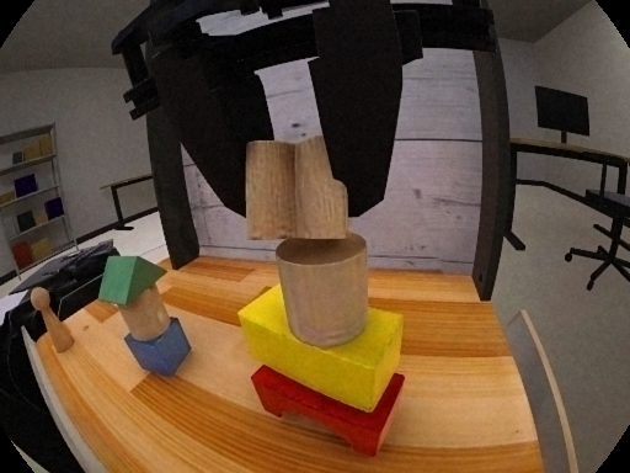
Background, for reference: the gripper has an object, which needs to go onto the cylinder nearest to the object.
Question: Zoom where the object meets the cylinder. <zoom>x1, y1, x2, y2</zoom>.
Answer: <zoom>150, 80, 410, 340</zoom>
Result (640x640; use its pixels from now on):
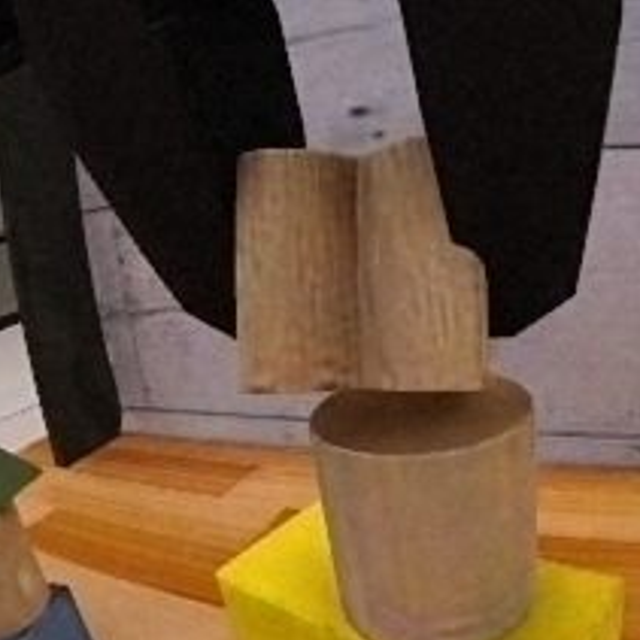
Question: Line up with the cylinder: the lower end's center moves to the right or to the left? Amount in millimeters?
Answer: right, 5.2 mm
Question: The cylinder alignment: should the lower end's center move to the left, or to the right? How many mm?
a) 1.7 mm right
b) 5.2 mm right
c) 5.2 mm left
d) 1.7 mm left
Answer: b
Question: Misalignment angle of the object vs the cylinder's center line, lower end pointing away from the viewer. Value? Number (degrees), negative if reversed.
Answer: -16
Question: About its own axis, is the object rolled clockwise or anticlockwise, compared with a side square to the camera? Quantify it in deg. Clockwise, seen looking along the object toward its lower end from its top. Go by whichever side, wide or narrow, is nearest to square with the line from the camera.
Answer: clockwise, 9 degrees
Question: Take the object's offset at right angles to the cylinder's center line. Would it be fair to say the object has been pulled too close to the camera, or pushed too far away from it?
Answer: pulled
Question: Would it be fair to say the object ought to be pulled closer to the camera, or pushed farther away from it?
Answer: pushed
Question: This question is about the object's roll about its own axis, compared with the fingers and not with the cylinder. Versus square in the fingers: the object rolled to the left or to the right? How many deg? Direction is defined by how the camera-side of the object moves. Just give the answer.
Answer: right, 10 degrees
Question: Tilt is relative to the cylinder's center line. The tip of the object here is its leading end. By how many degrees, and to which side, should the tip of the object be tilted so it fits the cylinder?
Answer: 5° to the right
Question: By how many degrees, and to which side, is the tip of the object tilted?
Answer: 5° to the left
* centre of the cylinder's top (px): x=420, y=404
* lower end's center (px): x=374, y=384
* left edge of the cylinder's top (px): x=306, y=417
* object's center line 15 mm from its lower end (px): x=371, y=253
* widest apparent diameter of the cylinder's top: 228 px
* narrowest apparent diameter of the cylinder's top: 85 px
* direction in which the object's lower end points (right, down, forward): [0.03, 1.00, 0.06]
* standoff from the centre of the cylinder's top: 5.3 mm
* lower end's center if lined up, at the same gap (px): x=416, y=364
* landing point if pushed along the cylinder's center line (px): x=380, y=427
